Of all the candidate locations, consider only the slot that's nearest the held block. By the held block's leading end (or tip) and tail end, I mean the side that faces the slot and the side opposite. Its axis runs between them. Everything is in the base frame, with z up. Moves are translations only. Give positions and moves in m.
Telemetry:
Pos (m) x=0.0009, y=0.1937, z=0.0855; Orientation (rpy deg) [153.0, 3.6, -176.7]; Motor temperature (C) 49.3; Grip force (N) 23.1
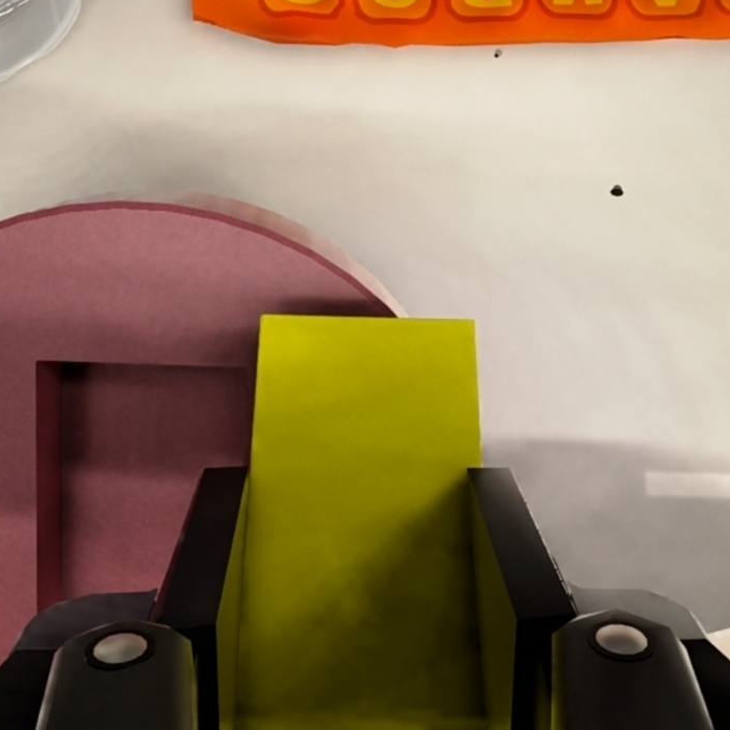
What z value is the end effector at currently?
0.0855 m
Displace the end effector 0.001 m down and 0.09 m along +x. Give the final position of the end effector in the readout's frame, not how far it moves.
x=0.0909, y=0.1937, z=0.0845
